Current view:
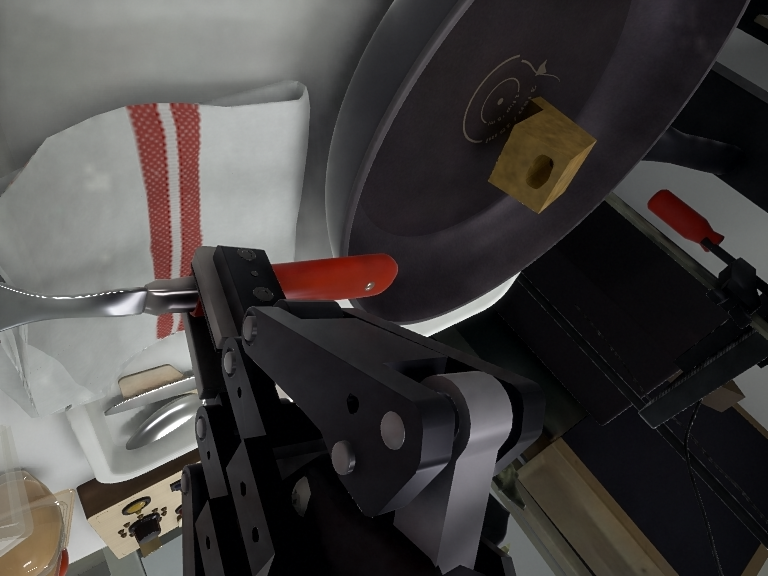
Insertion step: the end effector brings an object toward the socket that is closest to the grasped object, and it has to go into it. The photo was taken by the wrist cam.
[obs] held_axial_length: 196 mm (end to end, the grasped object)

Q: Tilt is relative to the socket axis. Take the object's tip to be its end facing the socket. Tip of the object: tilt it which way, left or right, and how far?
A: 8° to the left
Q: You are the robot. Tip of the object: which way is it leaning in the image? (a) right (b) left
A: a
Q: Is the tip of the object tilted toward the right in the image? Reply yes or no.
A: yes
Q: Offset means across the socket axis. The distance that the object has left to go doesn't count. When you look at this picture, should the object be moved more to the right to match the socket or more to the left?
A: right
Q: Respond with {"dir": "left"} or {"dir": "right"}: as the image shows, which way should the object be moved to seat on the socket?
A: {"dir": "right"}
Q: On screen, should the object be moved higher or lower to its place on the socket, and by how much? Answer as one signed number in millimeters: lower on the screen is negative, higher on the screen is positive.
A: -2 mm
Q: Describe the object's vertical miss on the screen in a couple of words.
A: Too far up
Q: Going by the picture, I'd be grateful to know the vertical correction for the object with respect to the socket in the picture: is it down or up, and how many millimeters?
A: Down, 2 mm
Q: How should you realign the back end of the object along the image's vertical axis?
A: Tilt it down
